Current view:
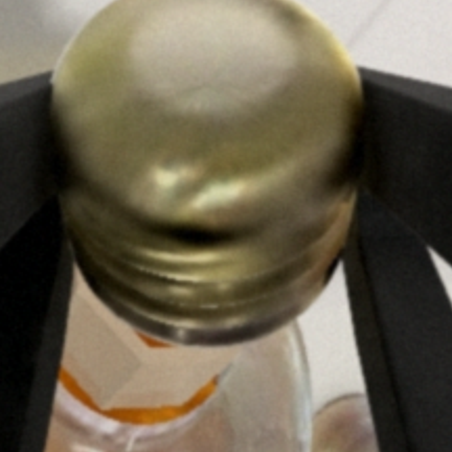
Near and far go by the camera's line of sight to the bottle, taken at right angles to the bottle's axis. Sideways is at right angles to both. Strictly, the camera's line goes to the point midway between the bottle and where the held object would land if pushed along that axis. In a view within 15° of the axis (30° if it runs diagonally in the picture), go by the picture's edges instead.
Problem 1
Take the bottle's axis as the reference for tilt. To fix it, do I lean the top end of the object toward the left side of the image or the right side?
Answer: Right side

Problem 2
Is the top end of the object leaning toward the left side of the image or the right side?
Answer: Left side

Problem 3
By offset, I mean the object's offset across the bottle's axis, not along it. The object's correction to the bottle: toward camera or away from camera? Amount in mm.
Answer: Toward camera, 2.0 mm.

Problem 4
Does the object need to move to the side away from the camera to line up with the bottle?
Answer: No

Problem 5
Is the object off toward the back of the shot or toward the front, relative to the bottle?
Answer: Toward the back
